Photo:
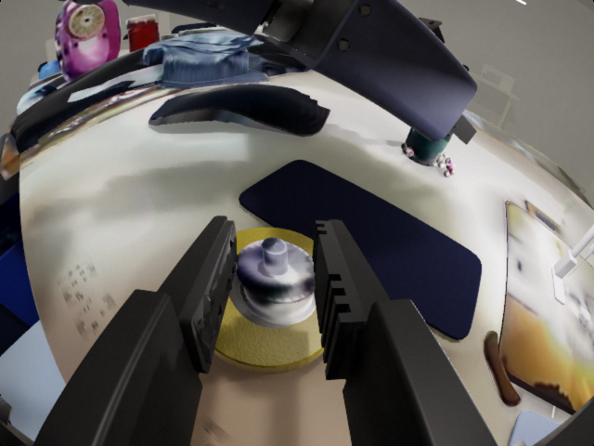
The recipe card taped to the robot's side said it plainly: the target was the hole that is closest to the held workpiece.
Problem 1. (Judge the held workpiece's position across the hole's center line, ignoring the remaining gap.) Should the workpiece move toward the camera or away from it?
away

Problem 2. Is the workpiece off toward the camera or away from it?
toward

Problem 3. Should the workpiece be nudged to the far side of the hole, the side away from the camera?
Yes

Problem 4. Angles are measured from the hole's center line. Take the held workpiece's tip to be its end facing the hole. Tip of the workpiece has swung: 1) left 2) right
2

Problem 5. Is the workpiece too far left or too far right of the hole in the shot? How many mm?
Right, 3.4 mm

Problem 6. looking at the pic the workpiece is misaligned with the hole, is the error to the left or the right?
to the right

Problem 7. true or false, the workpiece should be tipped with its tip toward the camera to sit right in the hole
false
